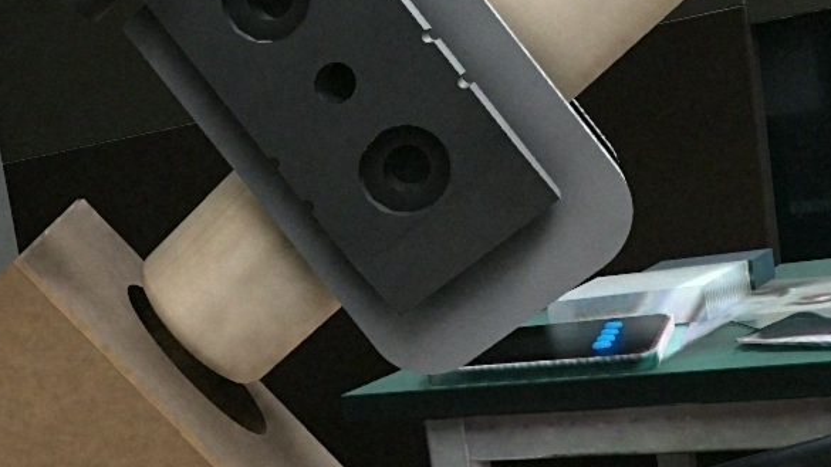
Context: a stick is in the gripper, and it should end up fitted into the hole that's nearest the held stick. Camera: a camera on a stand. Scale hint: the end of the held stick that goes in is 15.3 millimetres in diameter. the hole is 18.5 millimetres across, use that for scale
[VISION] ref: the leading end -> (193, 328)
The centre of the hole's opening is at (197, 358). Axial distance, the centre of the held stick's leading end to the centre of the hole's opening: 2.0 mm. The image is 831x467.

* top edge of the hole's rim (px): (129, 285)
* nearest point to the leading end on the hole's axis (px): (213, 344)
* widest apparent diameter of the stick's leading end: 165 px
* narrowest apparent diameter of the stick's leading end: 47 px
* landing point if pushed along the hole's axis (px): (177, 342)
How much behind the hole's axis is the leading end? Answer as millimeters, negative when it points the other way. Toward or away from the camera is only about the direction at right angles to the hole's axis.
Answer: -1.8
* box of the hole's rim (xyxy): [127, 284, 266, 434]
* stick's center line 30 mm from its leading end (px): (446, 87)
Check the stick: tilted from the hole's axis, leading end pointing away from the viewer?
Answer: yes
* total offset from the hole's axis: 3.0 mm
